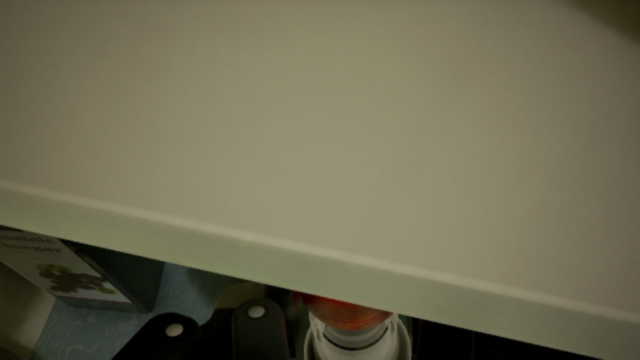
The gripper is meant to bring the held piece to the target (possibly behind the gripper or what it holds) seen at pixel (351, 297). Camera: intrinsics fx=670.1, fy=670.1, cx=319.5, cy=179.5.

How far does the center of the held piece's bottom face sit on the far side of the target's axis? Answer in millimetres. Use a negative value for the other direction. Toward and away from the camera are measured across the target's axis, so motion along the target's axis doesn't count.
-4.1
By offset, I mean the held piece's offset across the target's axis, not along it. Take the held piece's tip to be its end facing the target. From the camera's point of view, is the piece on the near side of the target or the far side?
The near side.
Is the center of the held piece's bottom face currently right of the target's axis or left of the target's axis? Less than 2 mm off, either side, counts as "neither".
neither
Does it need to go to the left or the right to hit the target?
left
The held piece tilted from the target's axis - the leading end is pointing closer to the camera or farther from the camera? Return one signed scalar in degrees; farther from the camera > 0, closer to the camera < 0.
-1
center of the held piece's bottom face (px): (352, 276)
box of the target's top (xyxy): [312, 260, 390, 336]
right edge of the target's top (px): (391, 293)
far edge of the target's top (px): (348, 260)
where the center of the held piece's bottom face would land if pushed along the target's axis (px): (355, 309)
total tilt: 2 degrees
